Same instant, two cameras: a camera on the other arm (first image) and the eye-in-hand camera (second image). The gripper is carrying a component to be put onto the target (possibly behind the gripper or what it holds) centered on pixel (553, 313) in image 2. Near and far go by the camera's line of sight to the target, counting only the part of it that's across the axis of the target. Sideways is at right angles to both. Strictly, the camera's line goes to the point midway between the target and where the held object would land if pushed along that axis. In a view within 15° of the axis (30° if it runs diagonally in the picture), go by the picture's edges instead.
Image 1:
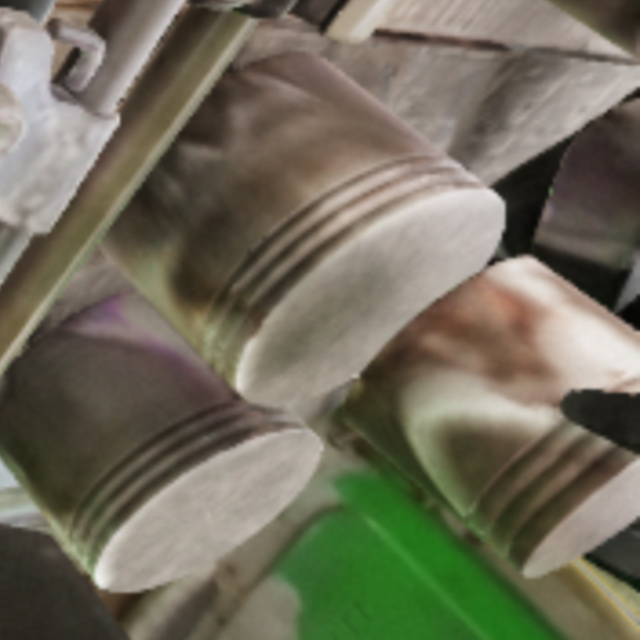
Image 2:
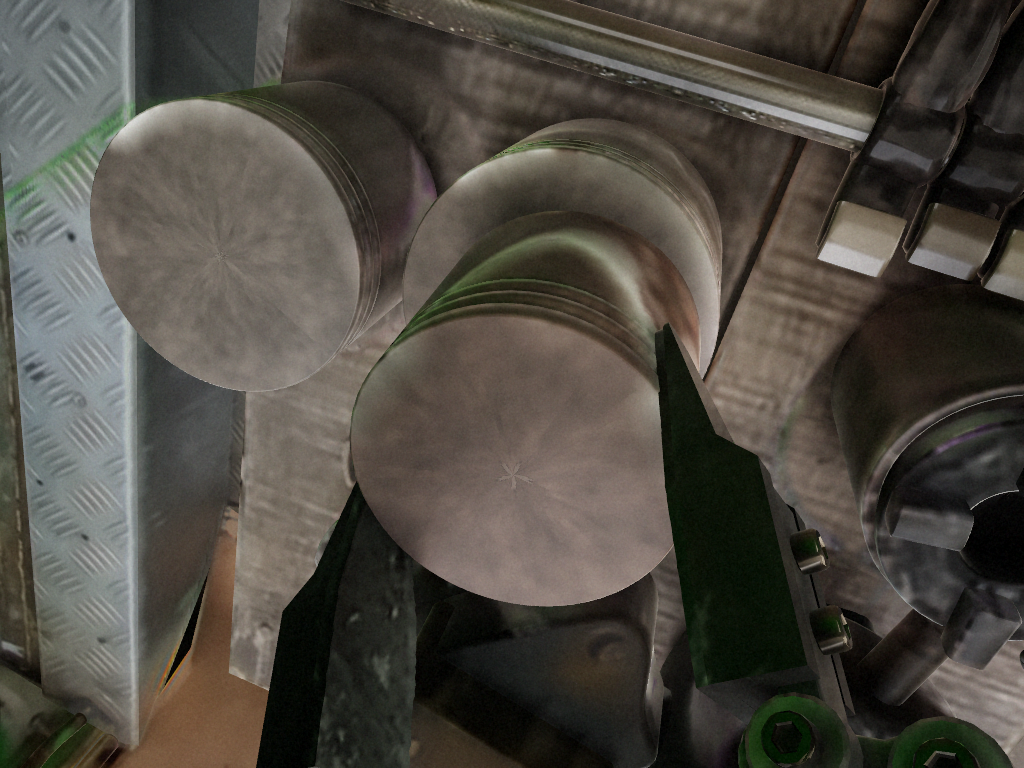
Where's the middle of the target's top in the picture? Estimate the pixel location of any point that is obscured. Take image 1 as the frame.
[369, 305]
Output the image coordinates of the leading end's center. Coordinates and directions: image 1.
[438, 343]
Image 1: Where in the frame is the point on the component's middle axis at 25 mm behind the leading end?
[526, 413]
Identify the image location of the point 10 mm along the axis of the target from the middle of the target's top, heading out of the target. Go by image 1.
[398, 331]
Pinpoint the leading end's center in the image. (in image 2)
[566, 338]
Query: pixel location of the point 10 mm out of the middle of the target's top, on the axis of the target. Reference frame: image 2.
[544, 327]
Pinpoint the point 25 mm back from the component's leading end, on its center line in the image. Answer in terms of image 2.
[544, 394]
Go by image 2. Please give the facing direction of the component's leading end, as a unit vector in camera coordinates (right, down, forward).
[0.22, -0.47, 0.85]
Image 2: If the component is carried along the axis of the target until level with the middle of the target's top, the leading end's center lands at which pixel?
[582, 308]
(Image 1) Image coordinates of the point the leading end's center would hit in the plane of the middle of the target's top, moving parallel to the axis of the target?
[376, 288]
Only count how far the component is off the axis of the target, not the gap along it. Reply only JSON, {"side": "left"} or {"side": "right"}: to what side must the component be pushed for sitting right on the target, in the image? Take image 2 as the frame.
{"side": "left"}
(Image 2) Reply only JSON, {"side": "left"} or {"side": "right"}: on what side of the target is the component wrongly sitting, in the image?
{"side": "right"}
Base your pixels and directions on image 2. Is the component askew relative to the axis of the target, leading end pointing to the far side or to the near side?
near side
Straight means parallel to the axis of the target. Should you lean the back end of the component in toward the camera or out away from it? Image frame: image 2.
toward
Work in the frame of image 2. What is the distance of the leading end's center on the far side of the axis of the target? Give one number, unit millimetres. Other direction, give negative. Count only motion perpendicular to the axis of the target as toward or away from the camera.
-4.8
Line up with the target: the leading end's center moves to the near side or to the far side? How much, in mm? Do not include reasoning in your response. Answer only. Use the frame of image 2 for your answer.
4.8 mm to the far side
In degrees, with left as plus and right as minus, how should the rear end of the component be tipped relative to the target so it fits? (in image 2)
+3°
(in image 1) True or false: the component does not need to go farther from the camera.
False
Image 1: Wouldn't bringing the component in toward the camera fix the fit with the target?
No
